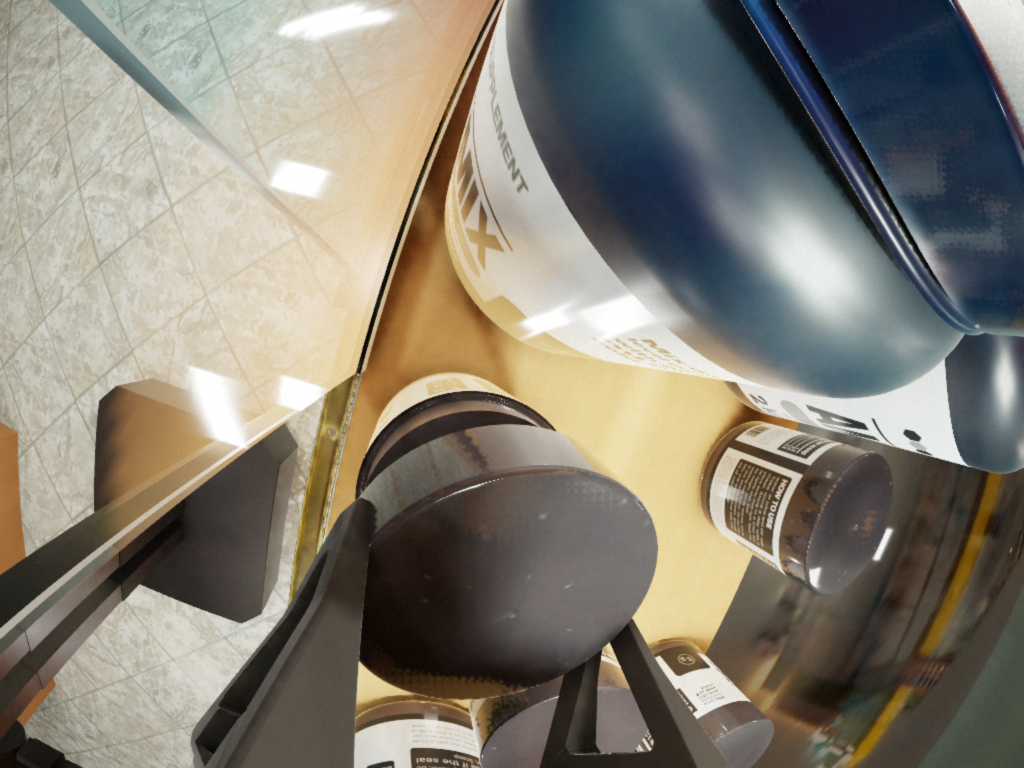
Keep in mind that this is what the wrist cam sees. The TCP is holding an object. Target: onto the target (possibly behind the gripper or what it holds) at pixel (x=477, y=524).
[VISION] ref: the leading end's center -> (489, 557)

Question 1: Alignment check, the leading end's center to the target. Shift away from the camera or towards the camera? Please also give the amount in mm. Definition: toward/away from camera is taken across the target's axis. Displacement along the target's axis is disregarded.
1.2 mm towards

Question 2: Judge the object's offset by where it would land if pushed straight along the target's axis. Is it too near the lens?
No

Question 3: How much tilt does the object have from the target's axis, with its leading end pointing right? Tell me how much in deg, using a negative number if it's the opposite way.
-1

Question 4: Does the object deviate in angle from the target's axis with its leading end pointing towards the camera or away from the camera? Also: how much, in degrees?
14° towards

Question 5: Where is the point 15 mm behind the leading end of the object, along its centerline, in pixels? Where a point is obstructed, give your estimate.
(502, 589)

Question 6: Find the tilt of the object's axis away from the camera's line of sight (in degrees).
44

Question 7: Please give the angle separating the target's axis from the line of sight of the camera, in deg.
25

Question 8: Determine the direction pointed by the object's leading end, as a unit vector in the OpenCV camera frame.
[-0.29, -0.33, 0.90]

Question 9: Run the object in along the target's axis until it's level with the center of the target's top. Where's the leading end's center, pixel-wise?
(478, 527)
